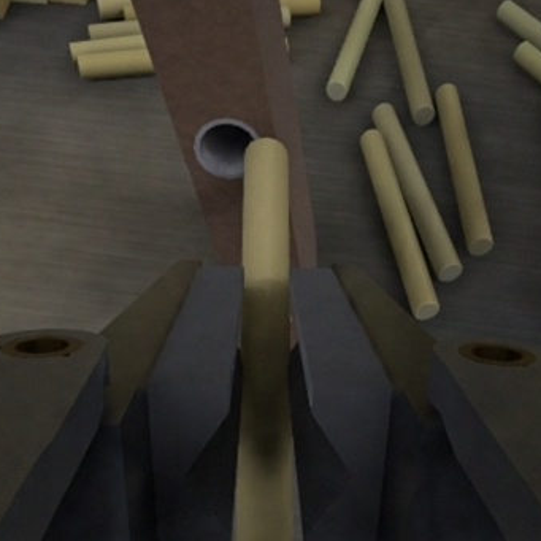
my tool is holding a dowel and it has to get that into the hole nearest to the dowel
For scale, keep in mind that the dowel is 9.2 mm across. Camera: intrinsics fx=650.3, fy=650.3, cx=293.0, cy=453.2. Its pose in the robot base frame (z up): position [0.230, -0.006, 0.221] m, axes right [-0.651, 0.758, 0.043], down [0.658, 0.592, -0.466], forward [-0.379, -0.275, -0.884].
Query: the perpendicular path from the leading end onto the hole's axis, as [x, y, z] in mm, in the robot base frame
[5.5, -6.2, -0.6]
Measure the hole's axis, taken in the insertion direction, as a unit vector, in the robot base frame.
[-0.75, -0.66, 0.00]
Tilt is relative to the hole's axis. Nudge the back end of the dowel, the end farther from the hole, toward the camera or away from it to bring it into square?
Toward the camera
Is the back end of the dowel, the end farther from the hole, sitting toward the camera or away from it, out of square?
Away from it
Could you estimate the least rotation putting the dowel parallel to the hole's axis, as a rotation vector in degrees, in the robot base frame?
[3, -3, 0]
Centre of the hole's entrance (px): (228, 149)
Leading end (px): (266, 154)
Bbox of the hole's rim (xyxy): [199, 123, 257, 174]
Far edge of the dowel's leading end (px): (265, 171)
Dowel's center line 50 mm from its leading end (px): (265, 350)
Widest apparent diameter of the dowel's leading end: 43 px
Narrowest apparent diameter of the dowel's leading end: 35 px
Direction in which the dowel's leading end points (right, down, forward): [-0.01, -0.92, 0.40]
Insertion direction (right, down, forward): [-0.01, -0.88, 0.47]
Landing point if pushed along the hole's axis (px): (266, 148)
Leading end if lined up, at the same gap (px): (228, 156)
